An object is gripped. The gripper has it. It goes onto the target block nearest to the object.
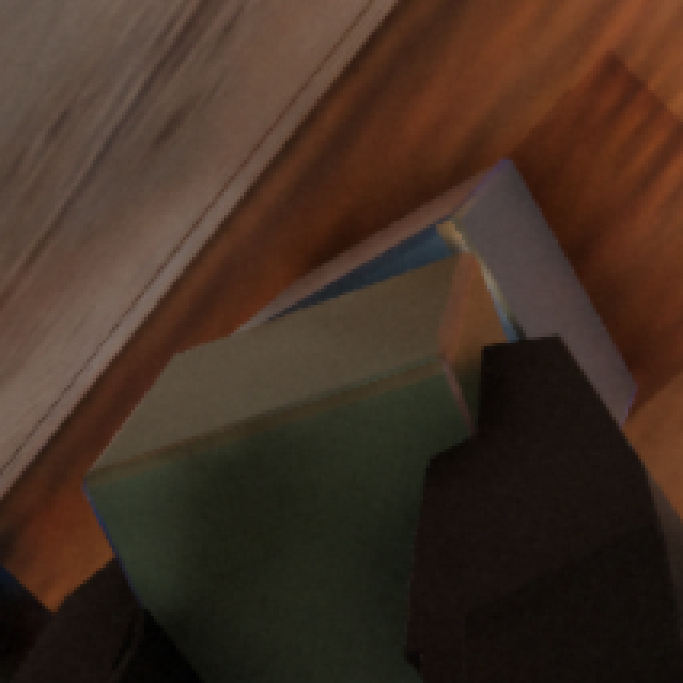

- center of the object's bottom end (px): (377, 447)
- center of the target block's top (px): (398, 421)
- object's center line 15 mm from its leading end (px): (356, 514)
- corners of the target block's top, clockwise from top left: (198, 358), (449, 212), (606, 487), (353, 602)
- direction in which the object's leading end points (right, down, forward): [0.13, -0.45, 0.88]
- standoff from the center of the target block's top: 7.6 mm
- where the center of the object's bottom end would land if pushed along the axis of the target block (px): (397, 419)
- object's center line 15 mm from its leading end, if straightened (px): (330, 511)

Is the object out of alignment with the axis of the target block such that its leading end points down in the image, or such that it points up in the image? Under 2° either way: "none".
none

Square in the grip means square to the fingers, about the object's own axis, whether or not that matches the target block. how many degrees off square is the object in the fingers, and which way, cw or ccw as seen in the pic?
11.3° cw

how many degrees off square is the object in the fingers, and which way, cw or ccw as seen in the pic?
11.3° cw

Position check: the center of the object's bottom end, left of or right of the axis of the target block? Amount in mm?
0.0 mm

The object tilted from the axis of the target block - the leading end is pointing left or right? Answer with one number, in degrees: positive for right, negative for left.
-8.5

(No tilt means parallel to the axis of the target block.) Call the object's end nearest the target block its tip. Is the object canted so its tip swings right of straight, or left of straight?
Left

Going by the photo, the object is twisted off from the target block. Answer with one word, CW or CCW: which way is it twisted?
CW
